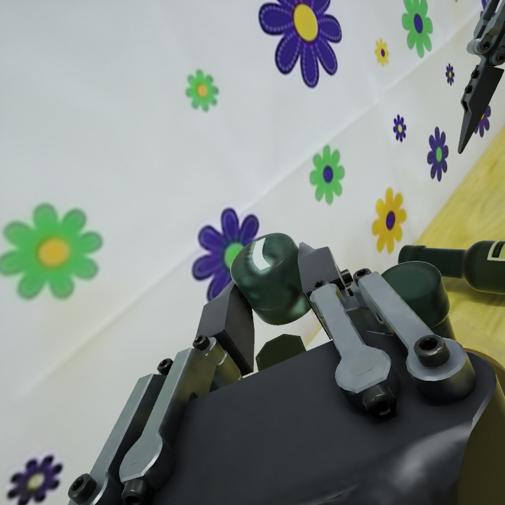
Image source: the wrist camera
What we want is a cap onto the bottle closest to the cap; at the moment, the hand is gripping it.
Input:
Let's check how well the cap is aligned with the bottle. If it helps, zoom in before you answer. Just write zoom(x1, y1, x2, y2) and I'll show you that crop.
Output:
zoom(190, 190, 390, 390)
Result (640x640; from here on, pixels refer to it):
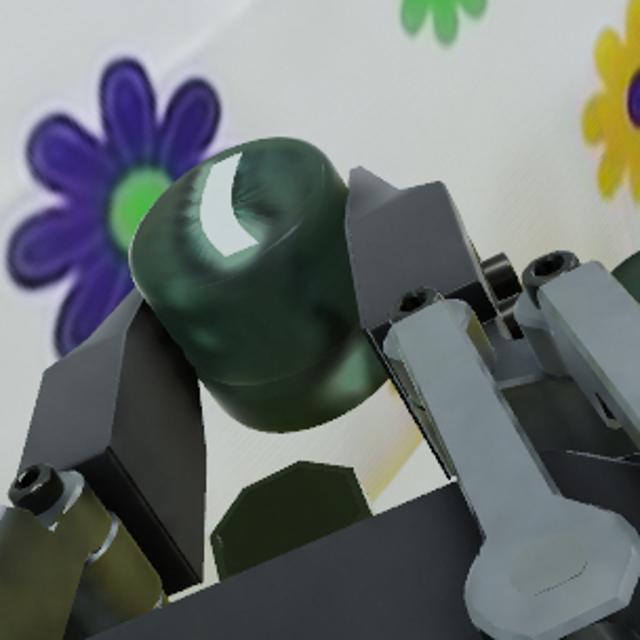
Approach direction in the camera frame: [0.43, 0.80, 0.42]
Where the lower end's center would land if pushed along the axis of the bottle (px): [378, 468]
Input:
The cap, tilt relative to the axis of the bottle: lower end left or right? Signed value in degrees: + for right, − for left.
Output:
5
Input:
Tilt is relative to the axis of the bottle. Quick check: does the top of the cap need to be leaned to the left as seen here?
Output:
No.
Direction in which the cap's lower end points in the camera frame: [0.48, 0.72, 0.50]
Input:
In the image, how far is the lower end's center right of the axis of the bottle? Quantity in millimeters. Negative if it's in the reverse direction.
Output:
16.0
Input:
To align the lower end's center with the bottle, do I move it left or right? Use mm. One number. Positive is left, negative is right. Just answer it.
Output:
16.0
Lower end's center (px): [318, 351]
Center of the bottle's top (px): [286, 522]
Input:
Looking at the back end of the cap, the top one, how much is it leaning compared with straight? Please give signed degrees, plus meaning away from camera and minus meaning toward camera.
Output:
-5°
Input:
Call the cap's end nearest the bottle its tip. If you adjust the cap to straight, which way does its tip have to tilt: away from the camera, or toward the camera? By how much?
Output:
Toward the camera, 5 degrees
